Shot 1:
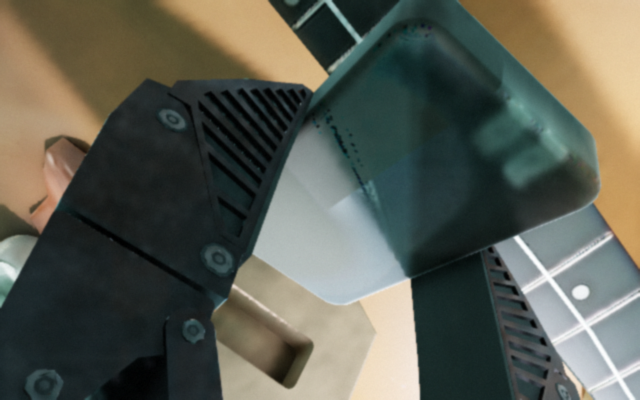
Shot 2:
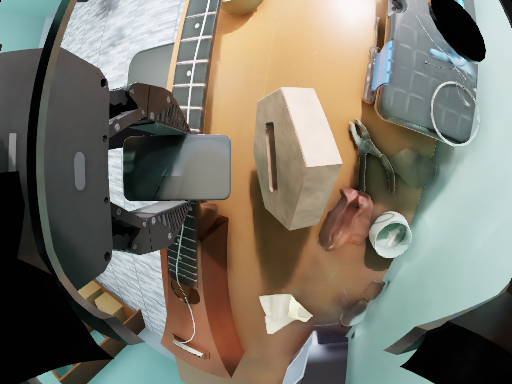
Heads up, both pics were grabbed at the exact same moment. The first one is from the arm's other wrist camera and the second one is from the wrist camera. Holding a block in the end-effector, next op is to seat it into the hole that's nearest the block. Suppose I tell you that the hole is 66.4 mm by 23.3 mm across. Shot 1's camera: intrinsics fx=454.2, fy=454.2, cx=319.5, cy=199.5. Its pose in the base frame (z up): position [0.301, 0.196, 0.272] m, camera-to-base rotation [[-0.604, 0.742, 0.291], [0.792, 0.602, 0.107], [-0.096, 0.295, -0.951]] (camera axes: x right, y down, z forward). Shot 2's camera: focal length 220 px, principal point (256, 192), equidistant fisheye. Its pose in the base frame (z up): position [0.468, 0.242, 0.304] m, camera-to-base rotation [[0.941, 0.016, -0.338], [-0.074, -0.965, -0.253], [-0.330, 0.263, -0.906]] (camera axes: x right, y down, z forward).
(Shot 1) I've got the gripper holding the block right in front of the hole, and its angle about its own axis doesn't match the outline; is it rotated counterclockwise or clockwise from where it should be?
It's rotated 7.0° counterclockwise from where it should be.
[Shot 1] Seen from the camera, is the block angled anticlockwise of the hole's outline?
Yes
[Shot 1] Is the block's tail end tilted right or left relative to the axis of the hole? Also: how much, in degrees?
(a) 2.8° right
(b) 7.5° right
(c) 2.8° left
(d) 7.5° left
b
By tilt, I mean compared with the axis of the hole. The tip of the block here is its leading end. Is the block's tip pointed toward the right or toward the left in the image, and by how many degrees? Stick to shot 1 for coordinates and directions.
Toward the left, 7.5°
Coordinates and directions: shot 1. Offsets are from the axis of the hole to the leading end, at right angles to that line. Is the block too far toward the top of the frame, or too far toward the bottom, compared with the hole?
Too far toward the top
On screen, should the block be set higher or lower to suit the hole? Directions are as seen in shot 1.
lower
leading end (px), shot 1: (281, 250)
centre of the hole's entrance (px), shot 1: (241, 322)
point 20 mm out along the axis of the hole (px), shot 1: (257, 310)
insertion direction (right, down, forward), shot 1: [-0.44, 0.44, 0.78]
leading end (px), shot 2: (230, 167)
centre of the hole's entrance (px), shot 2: (271, 158)
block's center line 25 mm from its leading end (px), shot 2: (204, 167)
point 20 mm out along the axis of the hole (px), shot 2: (250, 160)
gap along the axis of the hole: 35.9 mm
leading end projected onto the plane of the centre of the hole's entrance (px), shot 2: (265, 163)
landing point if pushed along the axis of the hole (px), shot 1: (250, 279)
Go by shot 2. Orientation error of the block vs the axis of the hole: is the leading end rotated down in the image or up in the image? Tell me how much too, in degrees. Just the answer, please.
7.0° down
